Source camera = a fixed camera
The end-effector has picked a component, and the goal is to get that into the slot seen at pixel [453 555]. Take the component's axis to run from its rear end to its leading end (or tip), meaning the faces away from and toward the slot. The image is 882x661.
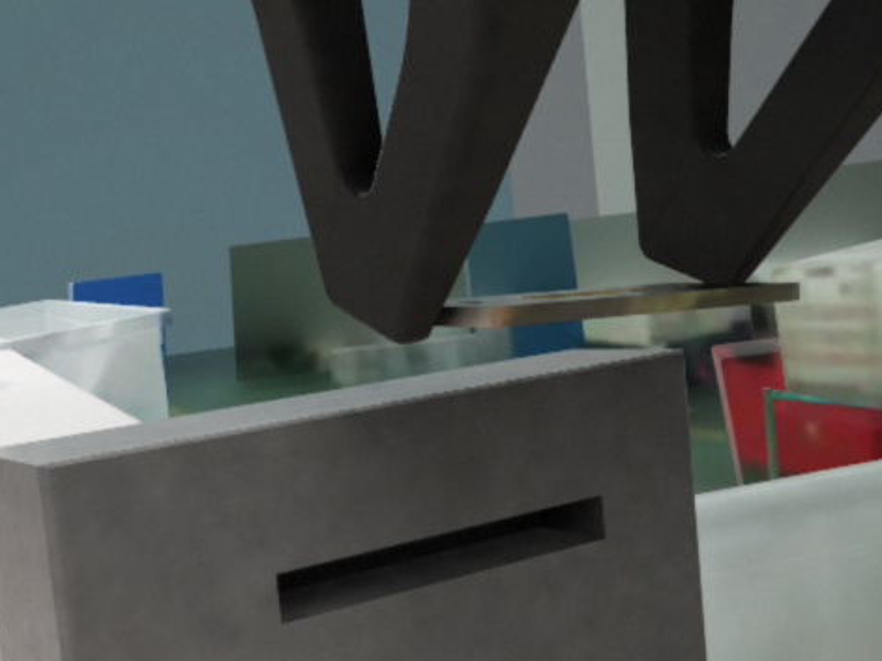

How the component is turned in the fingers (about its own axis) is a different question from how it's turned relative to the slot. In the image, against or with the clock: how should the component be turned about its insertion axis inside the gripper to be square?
against the clock

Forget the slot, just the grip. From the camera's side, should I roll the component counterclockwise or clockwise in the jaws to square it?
counterclockwise

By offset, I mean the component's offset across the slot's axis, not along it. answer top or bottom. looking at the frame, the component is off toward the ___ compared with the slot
top

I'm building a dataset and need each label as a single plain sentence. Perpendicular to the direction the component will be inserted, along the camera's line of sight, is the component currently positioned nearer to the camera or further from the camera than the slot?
It is positioned further from the camera.

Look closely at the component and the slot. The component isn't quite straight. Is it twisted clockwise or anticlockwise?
clockwise

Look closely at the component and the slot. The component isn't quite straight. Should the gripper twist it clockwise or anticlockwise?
anticlockwise

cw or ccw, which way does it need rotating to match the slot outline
ccw

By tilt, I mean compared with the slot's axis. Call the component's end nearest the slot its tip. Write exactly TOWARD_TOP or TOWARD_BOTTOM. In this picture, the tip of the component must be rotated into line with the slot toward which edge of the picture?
TOWARD_BOTTOM

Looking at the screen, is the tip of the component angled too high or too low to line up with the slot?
Too high
